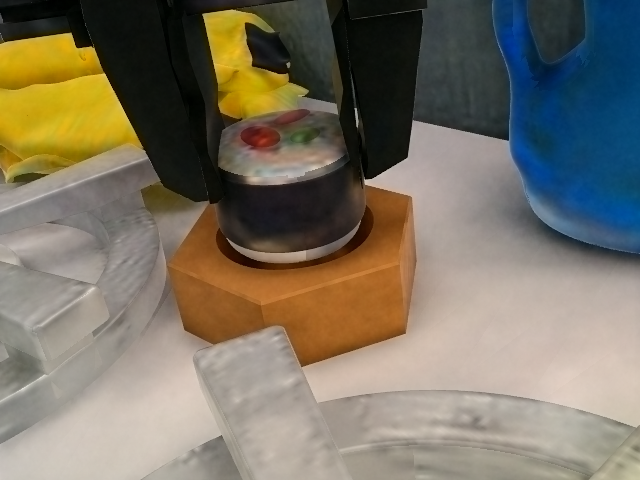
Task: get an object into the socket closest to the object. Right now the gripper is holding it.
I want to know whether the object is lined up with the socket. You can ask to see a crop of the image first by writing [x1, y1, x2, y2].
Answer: [140, 90, 450, 400]
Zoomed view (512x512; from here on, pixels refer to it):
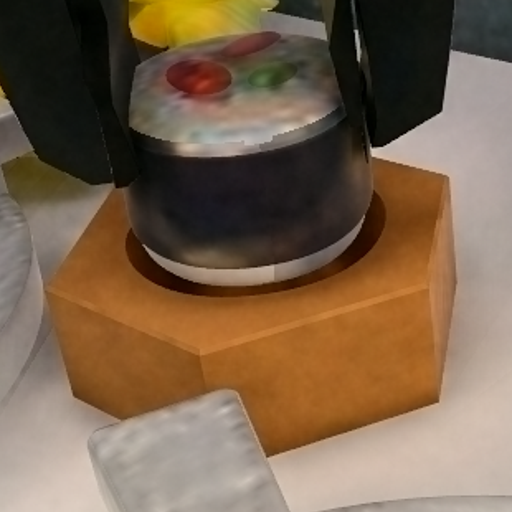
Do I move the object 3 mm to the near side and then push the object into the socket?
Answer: No. That move goes the wrong way. Tilt the object's upper end 3.8 degrees to the far side, pivoting on its bottom. Move the object 3 mm to the far side. Then guide it straight in.
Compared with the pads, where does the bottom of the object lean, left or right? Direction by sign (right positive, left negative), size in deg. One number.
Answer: -0.6
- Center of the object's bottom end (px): x=253, y=229
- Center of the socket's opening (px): x=254, y=227
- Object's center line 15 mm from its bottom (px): x=238, y=135
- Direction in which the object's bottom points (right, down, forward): [0.12, 0.83, 0.55]
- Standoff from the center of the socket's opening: 2 mm
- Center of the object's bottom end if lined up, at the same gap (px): x=252, y=217
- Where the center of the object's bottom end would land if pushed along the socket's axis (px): x=255, y=238
